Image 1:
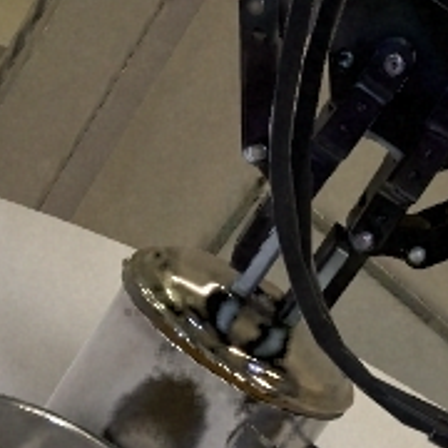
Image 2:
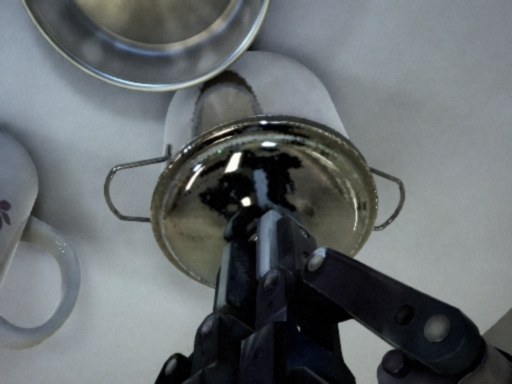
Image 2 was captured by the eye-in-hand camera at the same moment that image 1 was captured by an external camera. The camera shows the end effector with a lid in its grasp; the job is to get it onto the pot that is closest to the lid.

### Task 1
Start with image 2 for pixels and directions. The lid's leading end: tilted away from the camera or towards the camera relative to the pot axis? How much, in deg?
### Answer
away, 1 degree
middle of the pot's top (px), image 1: [237, 338]
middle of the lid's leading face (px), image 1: [245, 328]
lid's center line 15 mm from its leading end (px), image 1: [267, 295]
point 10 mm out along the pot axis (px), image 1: [251, 316]
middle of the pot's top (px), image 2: [264, 211]
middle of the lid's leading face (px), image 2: [265, 219]
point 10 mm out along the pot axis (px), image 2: [267, 227]
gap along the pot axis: 4.8 mm
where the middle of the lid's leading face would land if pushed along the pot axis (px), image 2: [263, 212]
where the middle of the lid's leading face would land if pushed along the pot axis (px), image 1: [238, 338]
